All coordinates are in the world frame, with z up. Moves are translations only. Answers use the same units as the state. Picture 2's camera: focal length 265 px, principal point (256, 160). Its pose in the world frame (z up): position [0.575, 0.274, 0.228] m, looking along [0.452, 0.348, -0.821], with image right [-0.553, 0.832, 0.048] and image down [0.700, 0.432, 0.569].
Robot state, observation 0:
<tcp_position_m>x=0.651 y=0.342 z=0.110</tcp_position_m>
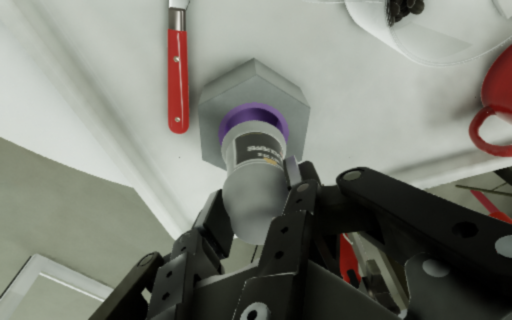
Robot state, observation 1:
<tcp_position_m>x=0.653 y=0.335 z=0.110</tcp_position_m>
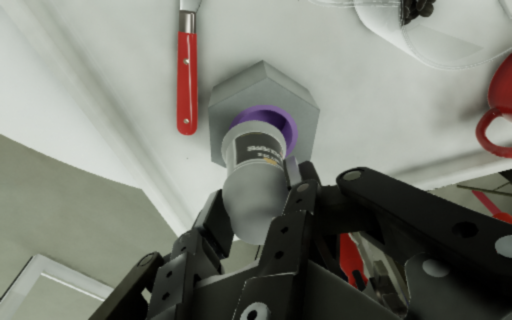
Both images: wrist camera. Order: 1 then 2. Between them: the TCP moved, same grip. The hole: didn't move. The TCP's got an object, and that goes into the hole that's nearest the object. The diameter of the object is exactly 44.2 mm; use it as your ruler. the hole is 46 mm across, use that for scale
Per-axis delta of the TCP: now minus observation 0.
x=0.002 y=-0.007 z=0.000
